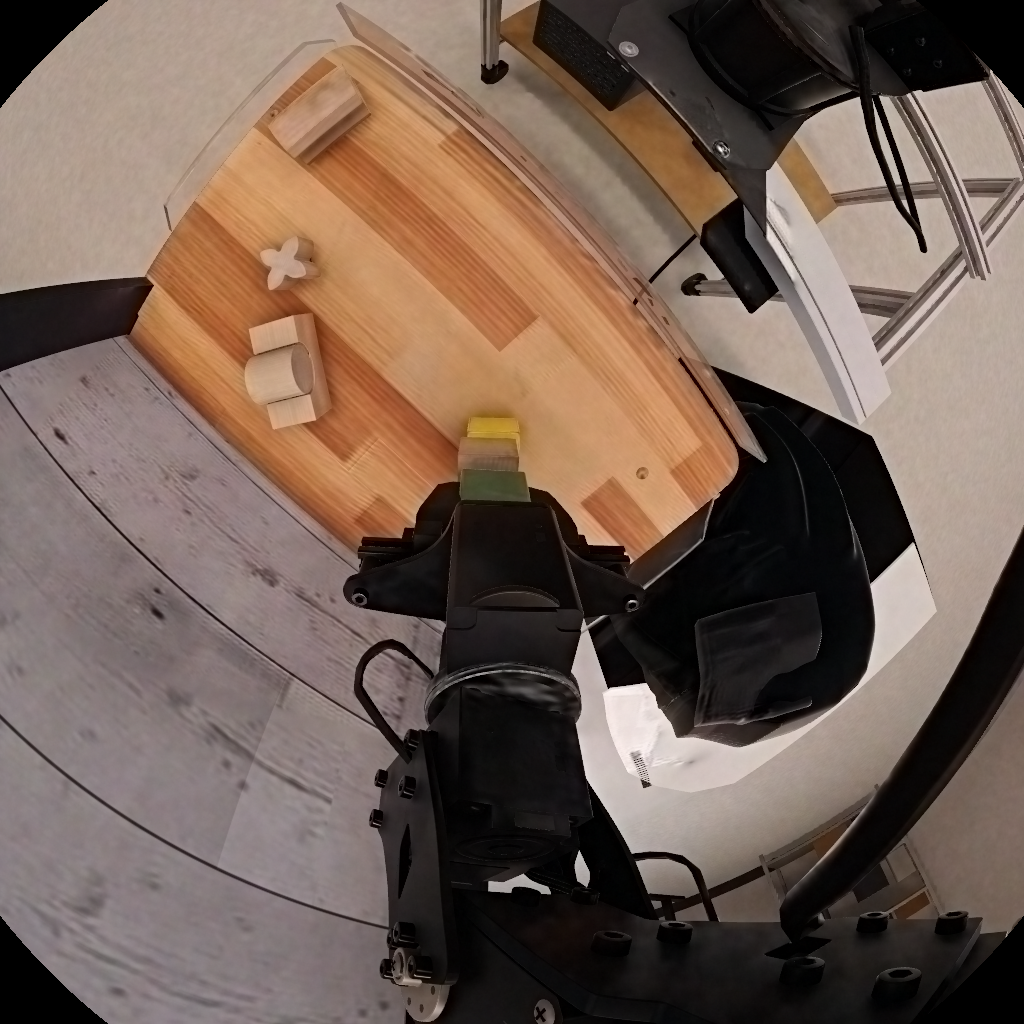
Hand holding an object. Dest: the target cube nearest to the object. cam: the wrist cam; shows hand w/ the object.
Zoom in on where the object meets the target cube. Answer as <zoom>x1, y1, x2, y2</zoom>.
<zoom>430, 440, 550, 560</zoom>
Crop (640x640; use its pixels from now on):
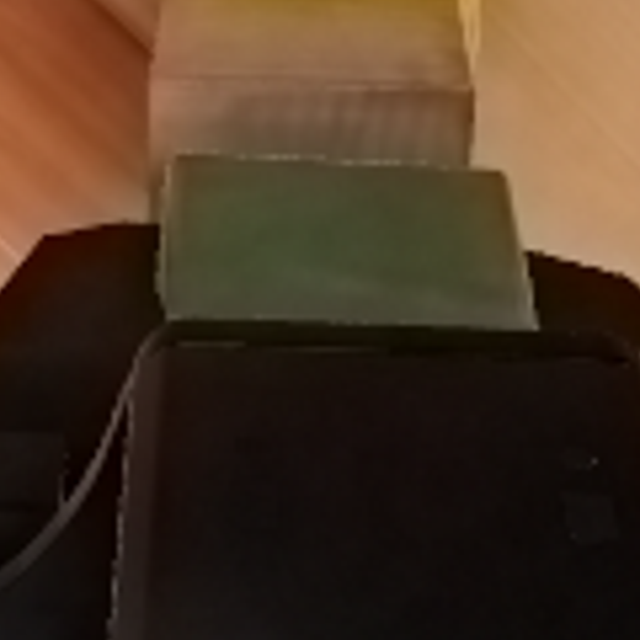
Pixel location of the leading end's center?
(328, 305)
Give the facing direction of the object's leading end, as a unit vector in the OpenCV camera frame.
[-0.06, -0.53, 0.85]
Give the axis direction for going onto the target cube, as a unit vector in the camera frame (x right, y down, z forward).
[-0.05, -0.45, 0.89]
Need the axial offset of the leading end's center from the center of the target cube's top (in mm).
16.4 mm
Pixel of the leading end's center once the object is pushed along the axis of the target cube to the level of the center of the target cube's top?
(326, 231)
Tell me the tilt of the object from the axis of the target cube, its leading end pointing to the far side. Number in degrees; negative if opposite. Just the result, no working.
-5
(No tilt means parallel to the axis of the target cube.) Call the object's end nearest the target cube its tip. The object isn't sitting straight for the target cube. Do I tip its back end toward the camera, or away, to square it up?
Toward
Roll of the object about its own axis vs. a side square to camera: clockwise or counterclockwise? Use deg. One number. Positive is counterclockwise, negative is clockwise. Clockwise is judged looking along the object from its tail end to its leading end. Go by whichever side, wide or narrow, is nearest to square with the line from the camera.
-6
